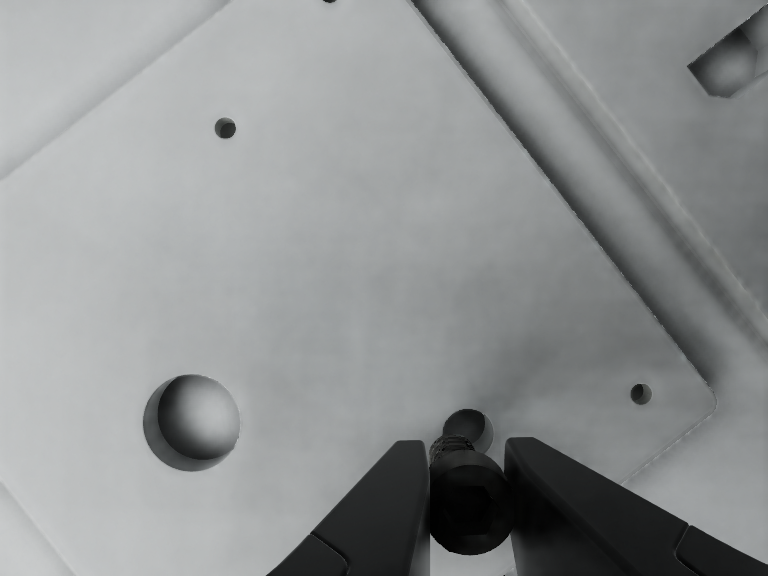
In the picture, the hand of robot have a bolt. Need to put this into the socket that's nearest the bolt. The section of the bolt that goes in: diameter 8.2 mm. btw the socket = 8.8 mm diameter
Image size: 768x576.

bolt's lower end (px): x=451, y=455
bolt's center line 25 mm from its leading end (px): x=467, y=502
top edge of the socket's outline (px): x=468, y=409
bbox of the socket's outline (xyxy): [443, 409, 492, 458]
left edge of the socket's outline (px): x=443, y=434
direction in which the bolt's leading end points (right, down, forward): [0.00, -0.03, 1.00]

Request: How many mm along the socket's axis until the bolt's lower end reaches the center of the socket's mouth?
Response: Hard to tell when looking along the axis: roughly 0 to 14 mm. A look from the side would settle it.
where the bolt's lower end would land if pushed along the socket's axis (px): x=450, y=452
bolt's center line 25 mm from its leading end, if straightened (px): x=469, y=498

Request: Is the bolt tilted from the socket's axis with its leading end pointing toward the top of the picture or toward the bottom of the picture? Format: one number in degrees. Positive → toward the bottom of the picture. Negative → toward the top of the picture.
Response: -1

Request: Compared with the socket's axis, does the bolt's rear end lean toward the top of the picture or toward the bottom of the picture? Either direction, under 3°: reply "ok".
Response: ok

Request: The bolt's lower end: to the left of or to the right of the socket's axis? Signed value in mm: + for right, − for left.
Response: -3.2

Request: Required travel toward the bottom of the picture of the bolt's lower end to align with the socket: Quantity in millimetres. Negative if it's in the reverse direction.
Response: -3.2
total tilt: 1°
